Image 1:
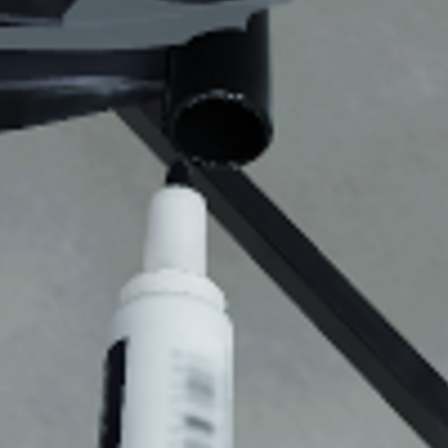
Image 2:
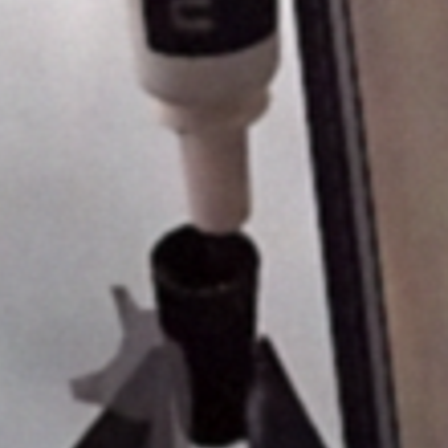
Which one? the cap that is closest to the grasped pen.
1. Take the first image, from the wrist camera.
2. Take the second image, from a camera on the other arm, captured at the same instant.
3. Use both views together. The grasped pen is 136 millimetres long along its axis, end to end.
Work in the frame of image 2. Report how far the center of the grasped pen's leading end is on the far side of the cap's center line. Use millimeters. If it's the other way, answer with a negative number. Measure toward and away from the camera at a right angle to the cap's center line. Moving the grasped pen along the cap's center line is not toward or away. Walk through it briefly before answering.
Image 2: leading end at (224, 262), cap at (204, 256)
Image 1: leading end at (179, 160), cap at (218, 133)
Let g be the gap along the axis, d the offset away from image 2's camera, and s the offset to the right in image 2
s ≈ 2.5 mm
In image 2 it looks -0.8 mm out along the axis: 0.73 g + 0.68 d - 0.01 s = -0.8
In image 1 it looks -4.9 mm across the axis (right is positive): 0.99 d - 0.14 s = -4.9
Solving: g = 3.2 mm, d = -4.6 mm
So: -4.6
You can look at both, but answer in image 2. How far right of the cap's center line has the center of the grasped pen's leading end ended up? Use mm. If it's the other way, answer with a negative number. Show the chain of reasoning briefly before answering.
Leading end at (224, 262), cap at (204, 256)
Gap along the axis ≈ 3.3 mm
Pushed straight in, it lands at (225, 281)
Its miss has a component of 19.8 px right
Scale that way ≈ 7.94 px/mm
Offset = 19.8 / 7.94 = 2.5 mm
So: 2.5
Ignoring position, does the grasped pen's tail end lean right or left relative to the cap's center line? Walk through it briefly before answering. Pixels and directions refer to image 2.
Leading end at (224, 262)
30 mm back along its center line: (205, 39)
If it were straight, that would be at (222, 38)
The difference has a component of 17.1 px left
At about 10.06 px/mm, that's 17.1 / 10.06 = 1.7 mm
Its tail end leans asin(1.7 / 30) = 3° that way, so its leading end points right
So: Left
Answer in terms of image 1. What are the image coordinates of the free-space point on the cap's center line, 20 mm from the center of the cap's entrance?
(213, 260)
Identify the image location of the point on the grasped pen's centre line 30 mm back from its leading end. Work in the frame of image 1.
(170, 351)
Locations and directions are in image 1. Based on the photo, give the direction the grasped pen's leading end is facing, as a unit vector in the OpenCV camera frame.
[0.00, -0.89, 0.45]
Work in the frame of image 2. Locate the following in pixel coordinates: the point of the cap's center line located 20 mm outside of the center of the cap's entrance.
(200, 125)
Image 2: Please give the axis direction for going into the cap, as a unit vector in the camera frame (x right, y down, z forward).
[-0.05, 0.85, 0.52]
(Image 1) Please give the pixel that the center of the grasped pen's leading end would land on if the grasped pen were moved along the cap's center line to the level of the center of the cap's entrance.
(180, 140)
